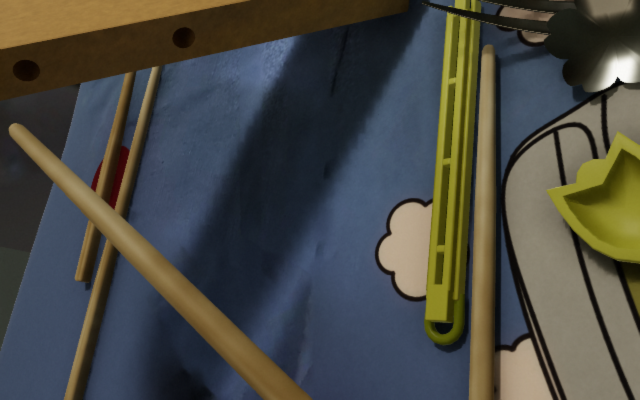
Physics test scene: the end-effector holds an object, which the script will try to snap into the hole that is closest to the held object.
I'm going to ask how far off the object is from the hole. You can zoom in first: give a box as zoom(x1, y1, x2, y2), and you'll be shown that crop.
zoom(0, 0, 180, 180)
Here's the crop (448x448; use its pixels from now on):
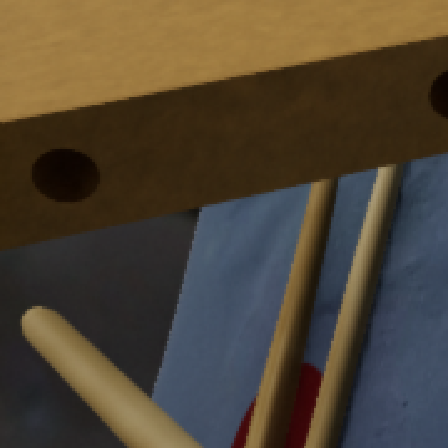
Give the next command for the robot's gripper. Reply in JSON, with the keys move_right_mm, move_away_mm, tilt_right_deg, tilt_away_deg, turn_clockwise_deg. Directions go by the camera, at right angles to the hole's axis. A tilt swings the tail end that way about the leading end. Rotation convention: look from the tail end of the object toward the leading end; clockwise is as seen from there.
{"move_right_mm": 4.8, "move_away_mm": 2.3, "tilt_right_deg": -24, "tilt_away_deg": -1, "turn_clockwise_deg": 0}
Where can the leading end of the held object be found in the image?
(35, 319)
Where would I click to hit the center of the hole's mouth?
(66, 176)
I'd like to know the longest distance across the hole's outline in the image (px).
69 px
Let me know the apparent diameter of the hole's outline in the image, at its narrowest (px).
53 px
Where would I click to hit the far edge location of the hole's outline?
(69, 202)
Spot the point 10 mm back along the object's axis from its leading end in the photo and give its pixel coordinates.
(90, 373)
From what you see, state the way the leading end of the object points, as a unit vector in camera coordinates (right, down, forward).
[-0.73, -0.57, 0.38]
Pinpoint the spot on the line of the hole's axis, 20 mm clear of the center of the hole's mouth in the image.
(81, 274)
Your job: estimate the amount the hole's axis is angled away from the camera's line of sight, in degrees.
31 deg
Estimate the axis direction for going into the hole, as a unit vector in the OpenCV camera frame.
[-0.40, -0.66, 0.63]
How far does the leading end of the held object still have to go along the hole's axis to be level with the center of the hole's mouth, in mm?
30.8 mm
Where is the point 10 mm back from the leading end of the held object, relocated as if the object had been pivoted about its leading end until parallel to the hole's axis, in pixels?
(42, 380)
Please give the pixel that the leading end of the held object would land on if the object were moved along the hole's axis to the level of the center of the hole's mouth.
(16, 159)
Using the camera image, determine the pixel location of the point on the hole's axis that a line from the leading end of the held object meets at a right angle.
(90, 334)
